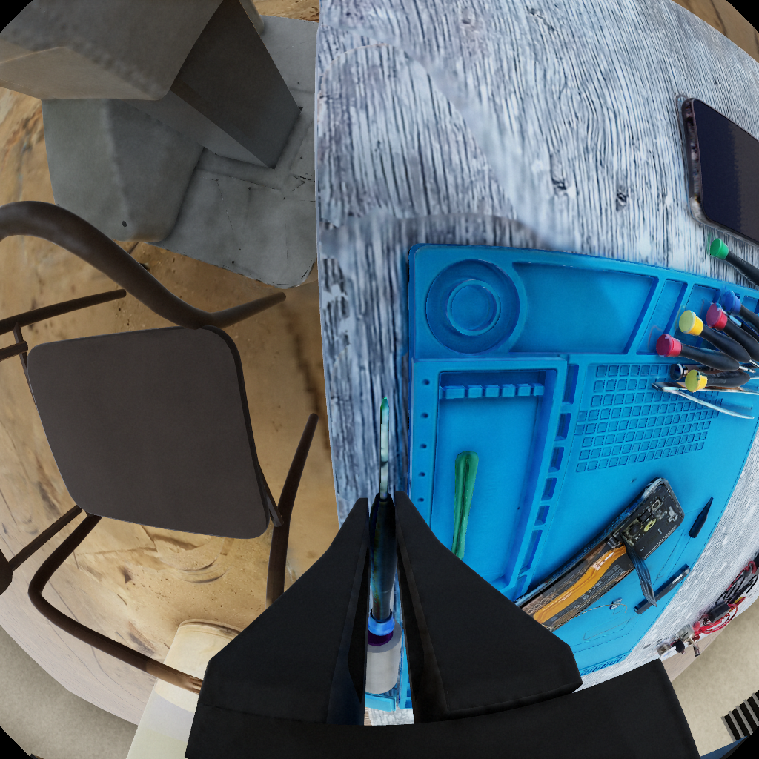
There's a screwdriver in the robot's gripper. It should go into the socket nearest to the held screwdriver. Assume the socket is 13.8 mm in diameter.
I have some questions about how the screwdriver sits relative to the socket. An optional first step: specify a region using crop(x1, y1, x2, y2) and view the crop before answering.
crop(330, 550, 460, 680)
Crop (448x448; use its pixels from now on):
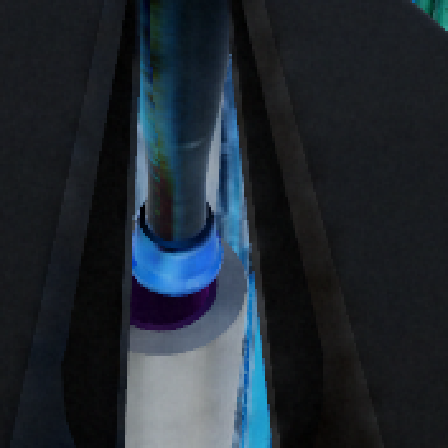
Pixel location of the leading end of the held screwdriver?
[175, 258]
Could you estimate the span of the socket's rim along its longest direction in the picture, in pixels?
100 px
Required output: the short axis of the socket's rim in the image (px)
79 px
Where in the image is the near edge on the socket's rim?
[159, 324]
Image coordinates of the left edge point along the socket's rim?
[109, 283]
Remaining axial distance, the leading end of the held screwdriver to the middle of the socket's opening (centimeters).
0.76 cm
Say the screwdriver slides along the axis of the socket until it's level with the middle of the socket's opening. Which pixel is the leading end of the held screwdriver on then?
[174, 285]
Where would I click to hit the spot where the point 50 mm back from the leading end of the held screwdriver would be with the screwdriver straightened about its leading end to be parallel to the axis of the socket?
[177, 24]
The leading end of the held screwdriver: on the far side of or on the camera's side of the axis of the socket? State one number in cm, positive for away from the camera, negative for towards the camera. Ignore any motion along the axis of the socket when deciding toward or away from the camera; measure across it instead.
-0.02
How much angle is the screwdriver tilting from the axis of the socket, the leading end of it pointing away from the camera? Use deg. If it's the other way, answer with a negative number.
5
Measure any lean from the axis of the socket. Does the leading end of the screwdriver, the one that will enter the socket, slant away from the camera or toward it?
away
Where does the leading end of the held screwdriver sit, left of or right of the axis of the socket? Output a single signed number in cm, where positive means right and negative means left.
0.21
